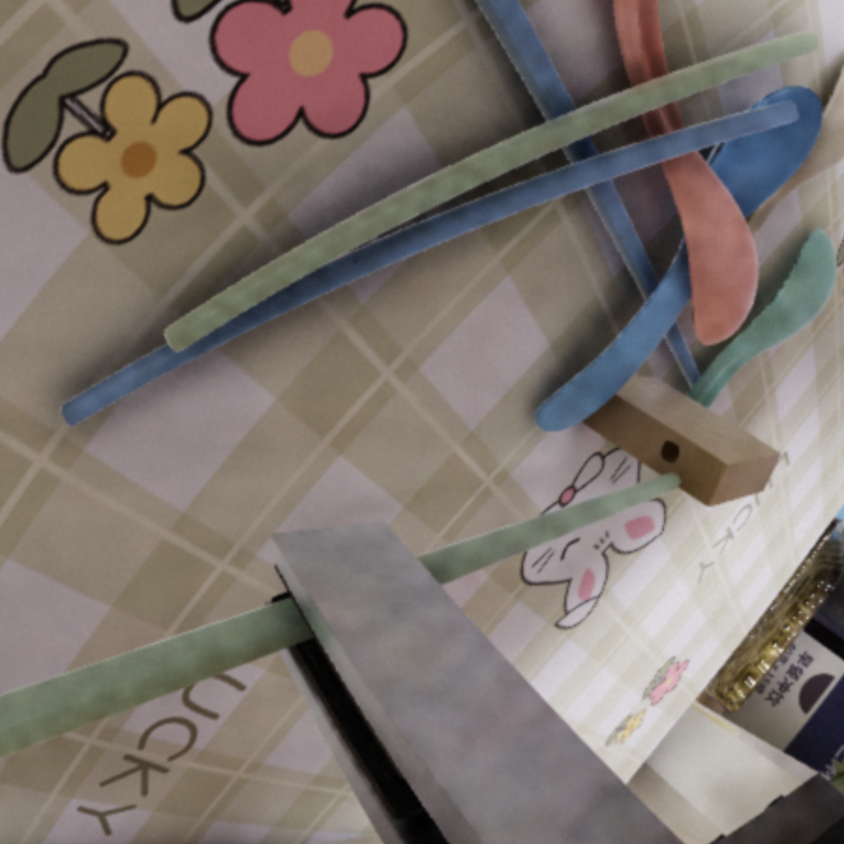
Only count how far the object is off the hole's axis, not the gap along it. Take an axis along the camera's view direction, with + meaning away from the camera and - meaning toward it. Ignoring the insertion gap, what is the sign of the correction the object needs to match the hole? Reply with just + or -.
+
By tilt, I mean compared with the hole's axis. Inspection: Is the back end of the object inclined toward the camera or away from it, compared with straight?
The back end is inclined 3° toward the camera.
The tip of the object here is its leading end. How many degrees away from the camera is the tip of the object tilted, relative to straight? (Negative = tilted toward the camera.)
3°
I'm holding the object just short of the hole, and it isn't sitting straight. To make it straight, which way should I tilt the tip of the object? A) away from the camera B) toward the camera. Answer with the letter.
B
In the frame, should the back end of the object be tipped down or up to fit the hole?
up
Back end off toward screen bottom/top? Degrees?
Toward screen bottom, 4°
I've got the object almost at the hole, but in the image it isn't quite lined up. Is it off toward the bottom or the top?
bottom
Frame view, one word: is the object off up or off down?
down
